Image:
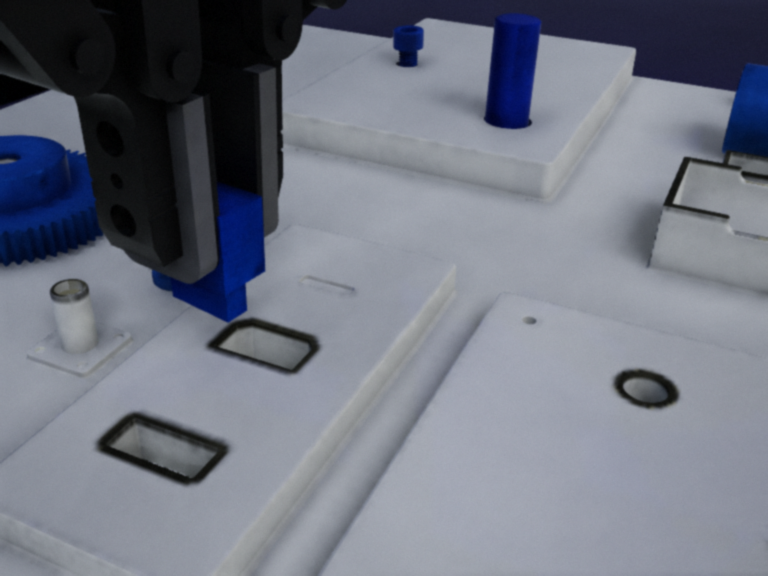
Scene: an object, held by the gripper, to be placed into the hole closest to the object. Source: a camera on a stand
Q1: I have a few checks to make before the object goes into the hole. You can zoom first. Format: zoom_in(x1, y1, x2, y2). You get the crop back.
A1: zoom_in(100, 170, 390, 460)
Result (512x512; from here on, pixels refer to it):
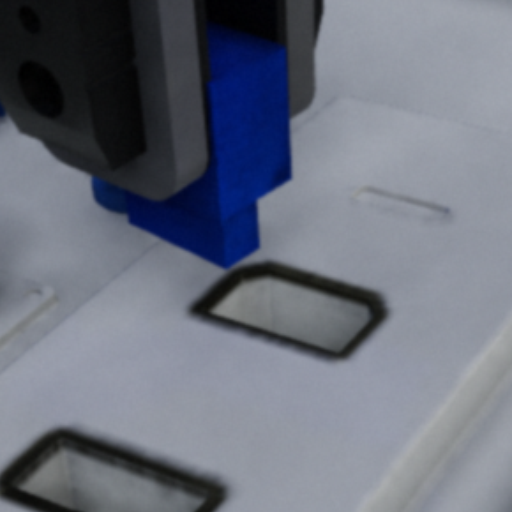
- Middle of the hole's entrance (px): [293, 306]
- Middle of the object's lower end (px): [199, 232]
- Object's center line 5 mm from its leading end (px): [196, 197]
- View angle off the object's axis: 57.8 degrees
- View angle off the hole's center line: 54.1 degrees
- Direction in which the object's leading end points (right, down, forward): [-0.03, 0.85, 0.52]
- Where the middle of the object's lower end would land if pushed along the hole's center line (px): [206, 306]
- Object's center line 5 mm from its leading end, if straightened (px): [195, 197]

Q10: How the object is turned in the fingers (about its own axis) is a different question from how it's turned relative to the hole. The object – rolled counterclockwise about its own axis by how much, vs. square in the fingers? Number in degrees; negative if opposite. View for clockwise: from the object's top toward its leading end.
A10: -3.2

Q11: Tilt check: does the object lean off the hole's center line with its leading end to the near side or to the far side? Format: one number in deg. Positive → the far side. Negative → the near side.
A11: -0.6

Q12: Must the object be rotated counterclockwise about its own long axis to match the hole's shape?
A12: Yes

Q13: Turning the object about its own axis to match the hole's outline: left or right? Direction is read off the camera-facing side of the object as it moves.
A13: Right
